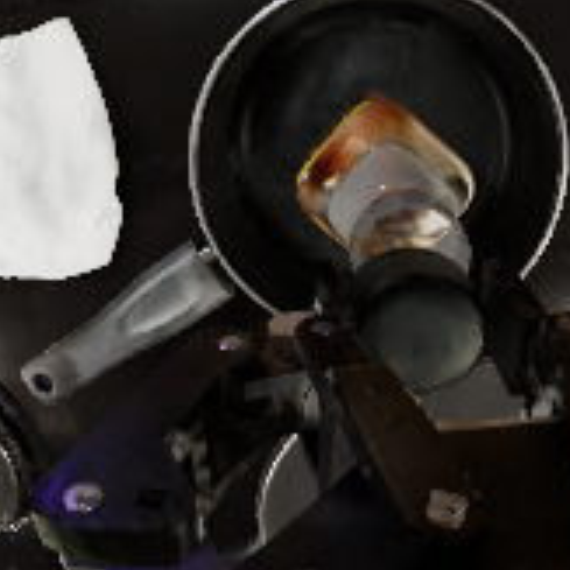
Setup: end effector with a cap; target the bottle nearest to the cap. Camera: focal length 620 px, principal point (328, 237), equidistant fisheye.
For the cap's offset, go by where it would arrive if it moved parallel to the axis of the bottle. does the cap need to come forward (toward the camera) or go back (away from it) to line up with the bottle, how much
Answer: forward, 11.6 mm
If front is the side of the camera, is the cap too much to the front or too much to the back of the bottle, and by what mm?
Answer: Too much to the back, 11.6 mm.
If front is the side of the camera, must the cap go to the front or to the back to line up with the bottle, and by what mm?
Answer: To the front, 11.6 mm.
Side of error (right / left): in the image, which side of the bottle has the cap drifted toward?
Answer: Left
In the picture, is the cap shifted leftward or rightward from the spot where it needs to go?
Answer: It's shifted leftward.
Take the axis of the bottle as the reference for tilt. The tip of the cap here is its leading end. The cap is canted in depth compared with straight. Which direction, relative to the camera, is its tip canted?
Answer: Toward the camera
